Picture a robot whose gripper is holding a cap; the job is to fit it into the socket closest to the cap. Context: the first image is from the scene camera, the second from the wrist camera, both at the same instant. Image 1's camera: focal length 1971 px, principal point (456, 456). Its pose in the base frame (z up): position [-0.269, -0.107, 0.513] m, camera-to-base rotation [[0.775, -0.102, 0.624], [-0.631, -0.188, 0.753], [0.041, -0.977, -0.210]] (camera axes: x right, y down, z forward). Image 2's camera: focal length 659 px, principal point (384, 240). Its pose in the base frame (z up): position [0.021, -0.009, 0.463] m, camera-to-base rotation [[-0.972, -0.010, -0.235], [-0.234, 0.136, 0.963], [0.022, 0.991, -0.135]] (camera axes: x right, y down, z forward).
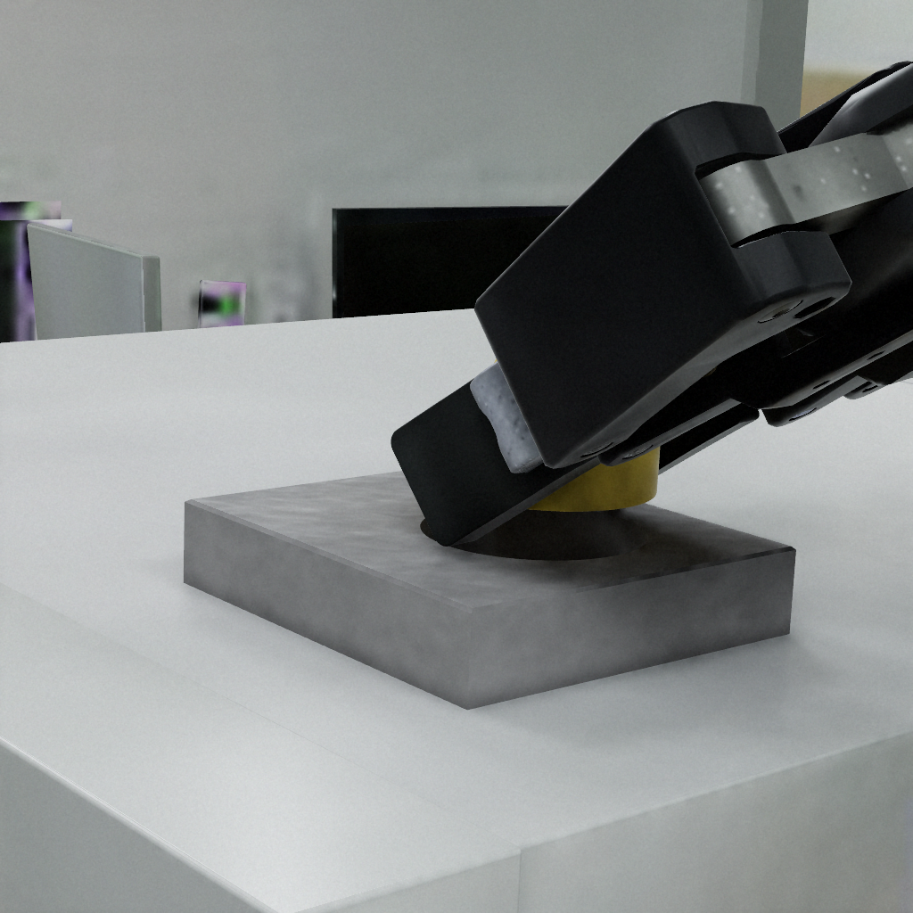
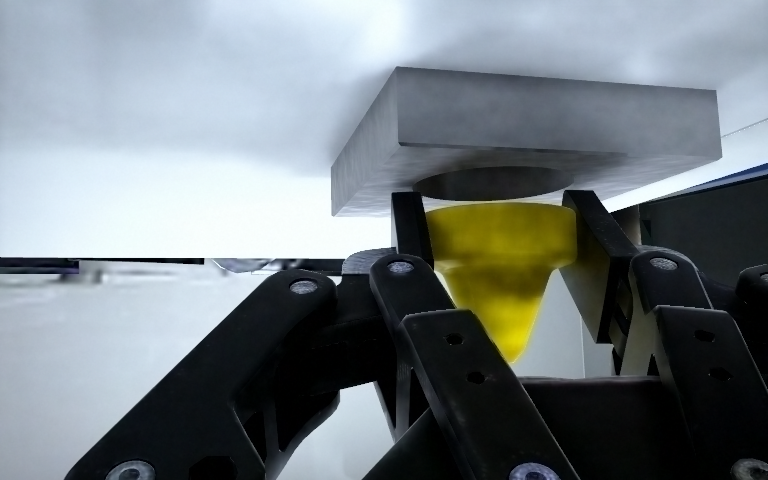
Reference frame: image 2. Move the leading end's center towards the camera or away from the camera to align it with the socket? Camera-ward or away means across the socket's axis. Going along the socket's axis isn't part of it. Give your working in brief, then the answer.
Image 2: leading end at (494, 216), socket at (492, 185)
Image 1: leading end at (546, 486), socket at (534, 530)
Let g be the gap along the axis, d the offset away from image 2's camera, and s the offset to the right in image 2
s ≈ 0.2 mm
In image 2 it looks 7.6 mm out along the axis: 0.98 g + 0.21 d = 7.6
In image 1 it looks 1.7 mm across the axis (right is positive): -0.91 d - 0.42 s = 1.7
Solving: g = 8.2 mm, d = -2.0 mm
Answer: away
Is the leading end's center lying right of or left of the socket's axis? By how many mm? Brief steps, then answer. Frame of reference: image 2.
Leading end at (494, 216), socket at (492, 185)
Gap along the axis ≈ 8.2 mm
Pushed straight in, it lands at (492, 184)
Its miss has a component of 0.9 px right
Scale that way ≈ 4.09 px/mm
Offset = 0.9 / 4.09 = 0.2 mm
Answer: 0.2 mm right
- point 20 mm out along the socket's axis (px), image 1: (539, 418)
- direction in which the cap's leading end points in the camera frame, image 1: [-0.05, 0.98, 0.20]
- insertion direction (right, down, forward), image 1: [-0.04, 0.98, 0.21]
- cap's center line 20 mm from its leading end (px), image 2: (497, 298)
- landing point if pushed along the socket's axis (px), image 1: (543, 532)
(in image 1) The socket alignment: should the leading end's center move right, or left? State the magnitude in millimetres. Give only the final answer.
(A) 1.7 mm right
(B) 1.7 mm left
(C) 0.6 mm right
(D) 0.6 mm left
B
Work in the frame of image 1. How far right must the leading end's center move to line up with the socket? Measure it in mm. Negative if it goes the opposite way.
-1.7
